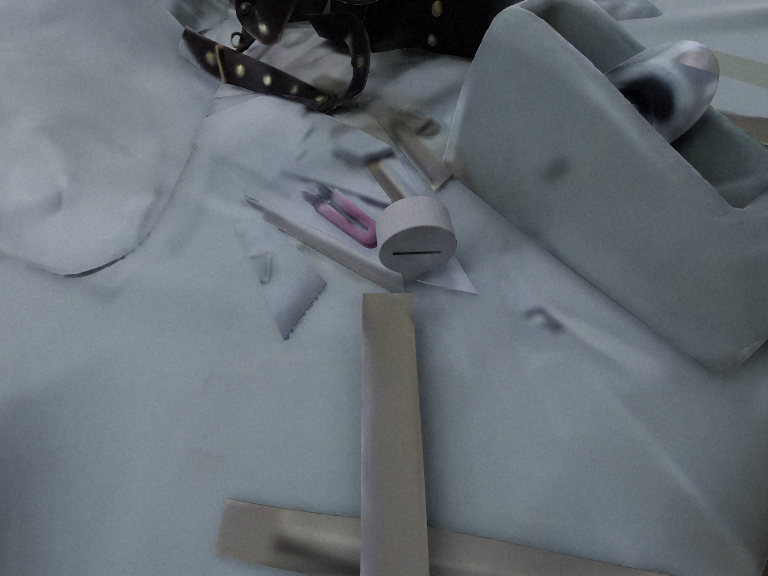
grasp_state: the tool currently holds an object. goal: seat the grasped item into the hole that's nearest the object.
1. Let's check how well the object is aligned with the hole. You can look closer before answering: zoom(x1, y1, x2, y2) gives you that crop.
zoom(210, 236, 550, 576)
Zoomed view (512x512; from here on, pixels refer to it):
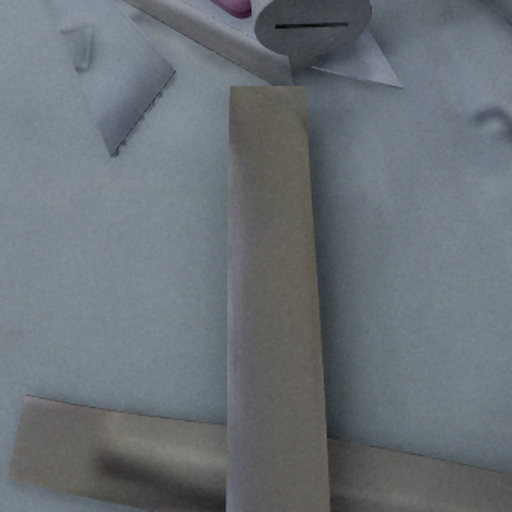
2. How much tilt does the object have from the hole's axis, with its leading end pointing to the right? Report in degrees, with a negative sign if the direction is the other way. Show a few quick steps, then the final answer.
Leading end at (267, 85)
50 mm back along its center line: (272, 233)
If it were straight, that would be at (282, 231)
The difference has a component of 10.9 px to the left
At about 3.26 px/mm, that's 10.9 / 3.26 = 3.3 mm
Its back end leans asin(3.3 / 50) = 4° that way, so its leading end points to the right
=> 4
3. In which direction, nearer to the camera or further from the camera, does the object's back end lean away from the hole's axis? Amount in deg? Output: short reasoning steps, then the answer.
If it were straight, the object would be seen about 62° from end-on
It's seen about 66° from end-on
Its back end leans 66 - 62 = 4° further from the camera, so its leading end points nearer to the camera
=> 4° further
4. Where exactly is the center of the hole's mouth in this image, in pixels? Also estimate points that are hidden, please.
(312, 25)
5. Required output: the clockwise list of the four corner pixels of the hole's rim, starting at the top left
(275, 24), (349, 22), (348, 26), (274, 28)
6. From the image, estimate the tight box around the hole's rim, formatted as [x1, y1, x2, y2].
[274, 22, 349, 28]
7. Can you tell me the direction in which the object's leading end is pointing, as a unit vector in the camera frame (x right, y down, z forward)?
[-0.02, -0.91, 0.42]
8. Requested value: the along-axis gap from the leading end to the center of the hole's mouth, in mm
23.2
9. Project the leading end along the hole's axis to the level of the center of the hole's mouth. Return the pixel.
(262, 33)
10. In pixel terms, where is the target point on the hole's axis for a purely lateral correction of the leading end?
(321, 77)
